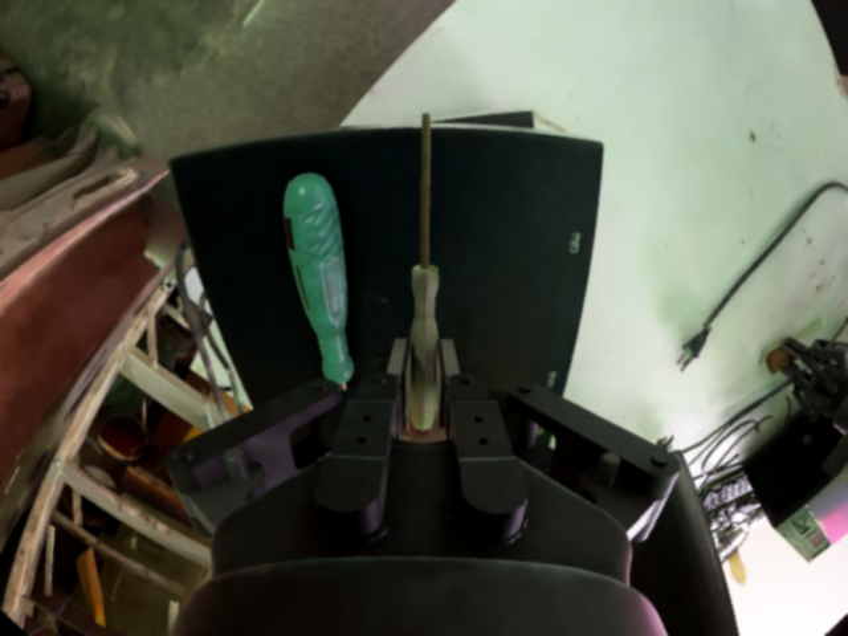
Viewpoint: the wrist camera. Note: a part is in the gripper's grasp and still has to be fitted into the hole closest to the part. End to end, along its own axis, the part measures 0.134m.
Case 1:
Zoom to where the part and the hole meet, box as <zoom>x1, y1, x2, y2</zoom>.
<zoom>340, 350, 480, 490</zoom>
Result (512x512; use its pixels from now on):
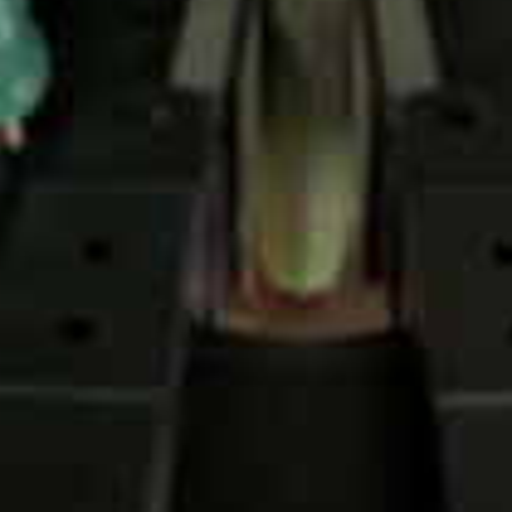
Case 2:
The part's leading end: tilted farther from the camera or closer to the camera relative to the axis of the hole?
Closer
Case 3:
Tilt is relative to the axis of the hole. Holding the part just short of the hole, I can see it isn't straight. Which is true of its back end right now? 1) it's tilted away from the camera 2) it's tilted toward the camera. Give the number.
1
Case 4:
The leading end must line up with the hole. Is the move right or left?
Left
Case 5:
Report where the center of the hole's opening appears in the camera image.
(289, 278)
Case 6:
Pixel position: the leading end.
(301, 266)
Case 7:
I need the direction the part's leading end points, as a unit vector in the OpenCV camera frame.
[-0.01, 0.91, 0.41]
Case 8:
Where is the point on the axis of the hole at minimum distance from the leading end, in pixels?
(289, 264)
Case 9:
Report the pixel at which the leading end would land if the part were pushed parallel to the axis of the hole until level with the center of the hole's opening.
(302, 280)
